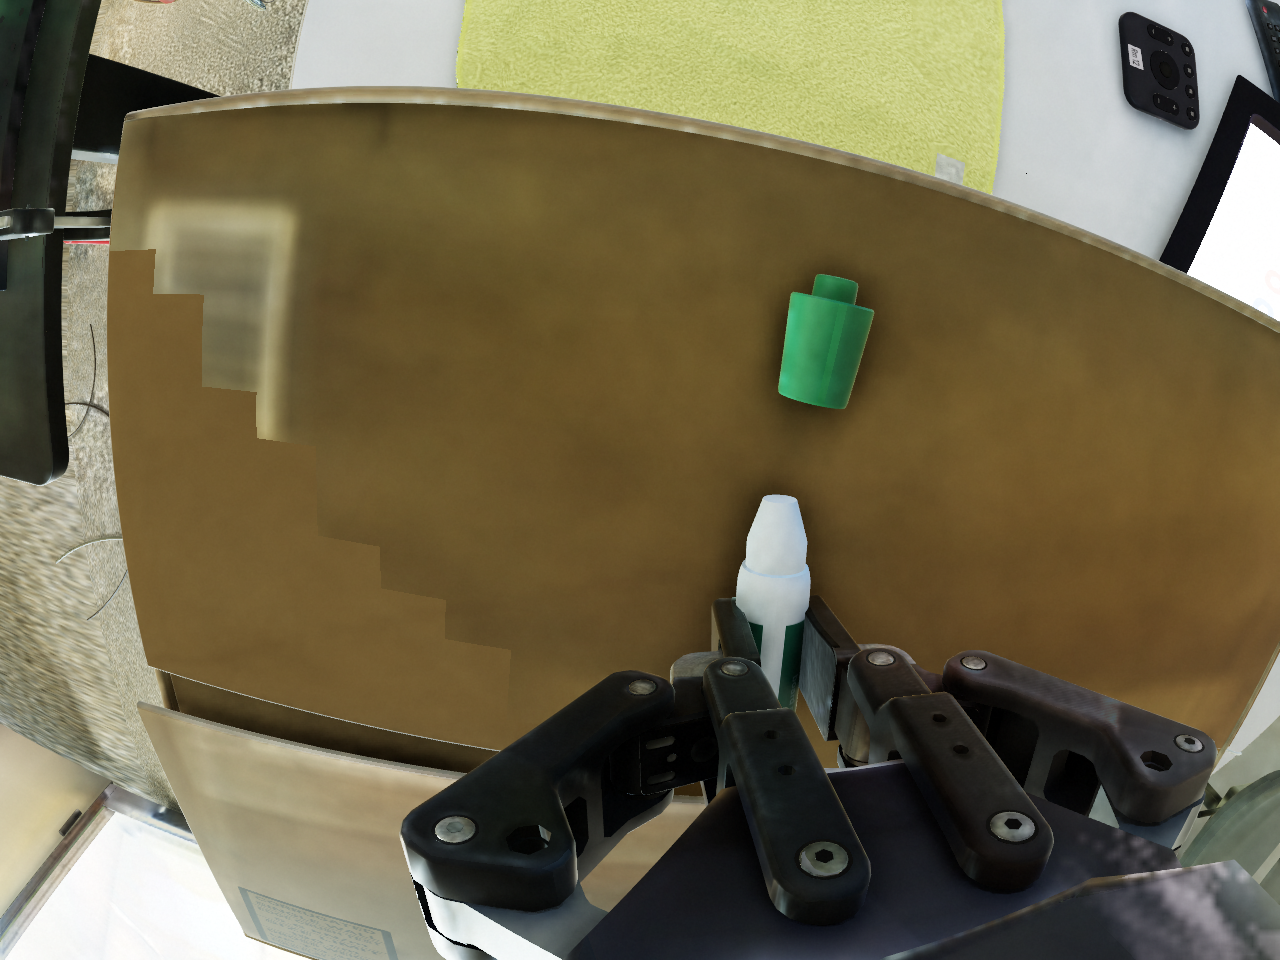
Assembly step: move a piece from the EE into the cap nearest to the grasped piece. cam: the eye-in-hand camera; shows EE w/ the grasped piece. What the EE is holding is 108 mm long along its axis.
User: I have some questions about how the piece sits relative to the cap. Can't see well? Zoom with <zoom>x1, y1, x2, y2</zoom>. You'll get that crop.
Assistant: <zoom>560, 310, 950, 700</zoom>
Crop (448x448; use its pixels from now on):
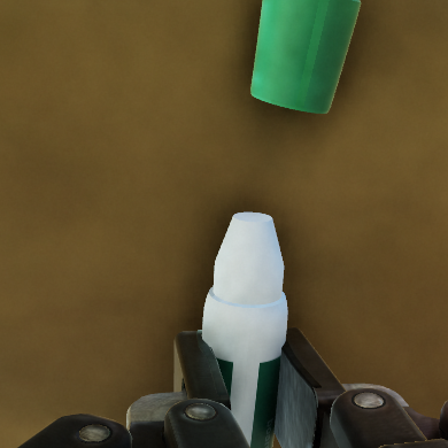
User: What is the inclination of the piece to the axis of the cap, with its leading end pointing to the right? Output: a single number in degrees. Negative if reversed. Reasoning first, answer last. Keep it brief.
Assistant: Leading end at (252, 217)
30 mm back along its center line: (242, 352)
If it were straight, that would be at (219, 346)
The difference has a component of 23.8 px to the right
At about 4.61 px/mm, that's 23.8 / 4.61 = 5.2 mm
Its back end leans asin(5.2 / 30) = 10° that way, so its leading end points to the left
So: -10
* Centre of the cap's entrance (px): (289, 102)
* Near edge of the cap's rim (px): (288, 107)
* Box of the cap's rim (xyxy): [254, 93, 325, 112]
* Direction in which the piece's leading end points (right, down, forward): [0.01, -0.97, -0.23]
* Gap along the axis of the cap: 24.0 mm
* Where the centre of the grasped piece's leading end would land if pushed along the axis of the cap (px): (279, 102)
